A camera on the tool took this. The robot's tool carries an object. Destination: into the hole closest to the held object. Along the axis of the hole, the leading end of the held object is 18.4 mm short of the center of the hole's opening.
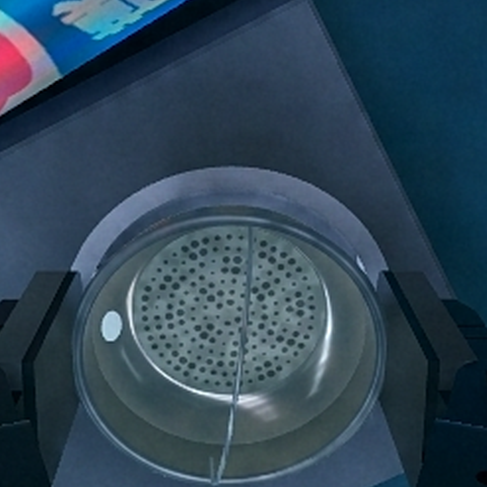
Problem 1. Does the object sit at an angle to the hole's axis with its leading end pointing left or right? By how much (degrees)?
Right, 0.9 degrees

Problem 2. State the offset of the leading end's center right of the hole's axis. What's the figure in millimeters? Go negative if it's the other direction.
-0.1

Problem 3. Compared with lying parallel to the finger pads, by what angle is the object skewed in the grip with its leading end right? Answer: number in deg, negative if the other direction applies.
-0.5

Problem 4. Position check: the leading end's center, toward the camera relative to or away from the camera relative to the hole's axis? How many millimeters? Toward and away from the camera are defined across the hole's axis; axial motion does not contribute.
Toward, 12.6 mm

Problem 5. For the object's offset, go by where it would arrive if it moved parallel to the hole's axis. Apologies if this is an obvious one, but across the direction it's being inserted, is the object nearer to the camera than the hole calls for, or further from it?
nearer
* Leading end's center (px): (228, 312)
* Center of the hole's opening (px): (229, 322)
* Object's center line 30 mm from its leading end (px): (231, 417)
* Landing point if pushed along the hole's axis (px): (226, 265)
